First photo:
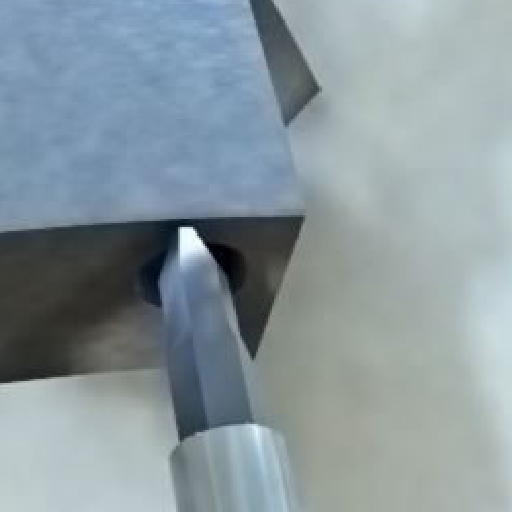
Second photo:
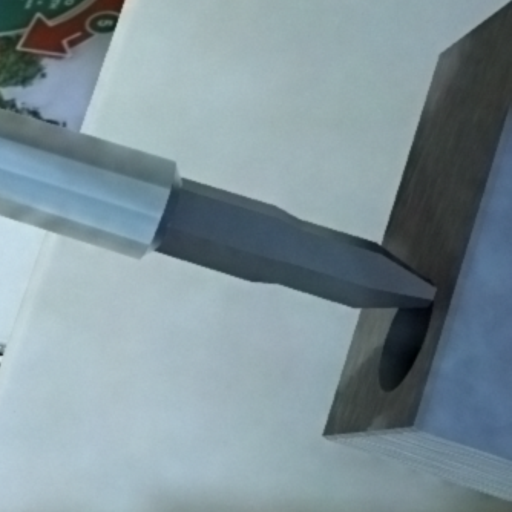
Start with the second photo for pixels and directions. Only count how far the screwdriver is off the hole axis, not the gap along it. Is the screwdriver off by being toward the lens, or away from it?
Toward the lens, 7.6 mm.
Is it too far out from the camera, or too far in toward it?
Too far in toward the camera, 7.6 mm.
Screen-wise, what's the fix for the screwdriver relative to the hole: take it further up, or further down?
Take it further down on the screen.
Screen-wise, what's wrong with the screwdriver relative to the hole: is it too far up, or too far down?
It's too far up on the screen.
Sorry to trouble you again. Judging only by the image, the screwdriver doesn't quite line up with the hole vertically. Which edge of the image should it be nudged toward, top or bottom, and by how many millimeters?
Bottom, 3.7 mm
